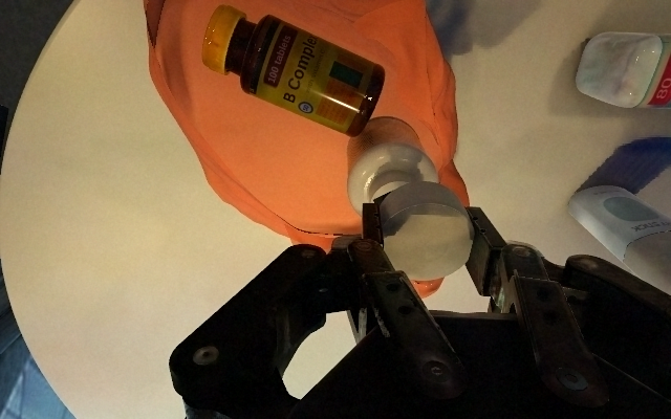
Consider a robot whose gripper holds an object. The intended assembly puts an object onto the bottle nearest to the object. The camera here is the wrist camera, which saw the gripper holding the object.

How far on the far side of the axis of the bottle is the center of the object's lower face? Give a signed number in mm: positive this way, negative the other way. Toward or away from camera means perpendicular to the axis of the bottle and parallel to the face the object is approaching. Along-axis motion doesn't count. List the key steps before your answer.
Leading end at (419, 219), bottle at (397, 206)
Gap along the axis ≈ 42.2 mm
Pushed straight on, it lands at (405, 180)
Its miss has a component of 22.4 px toward the camera
Scale that way ≈ 1.61 px/mm
Offset = 22.4 / 1.61 = 13.9 mm
So: -13.9
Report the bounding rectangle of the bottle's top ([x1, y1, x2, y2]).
[370, 181, 425, 230]
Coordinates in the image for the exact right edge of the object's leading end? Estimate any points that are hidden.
(463, 207)
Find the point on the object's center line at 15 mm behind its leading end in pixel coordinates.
(424, 239)
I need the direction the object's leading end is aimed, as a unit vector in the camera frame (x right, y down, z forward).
[0.06, -0.54, 0.84]
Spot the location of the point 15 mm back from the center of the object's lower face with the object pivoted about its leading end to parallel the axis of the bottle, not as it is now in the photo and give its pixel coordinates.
(426, 237)
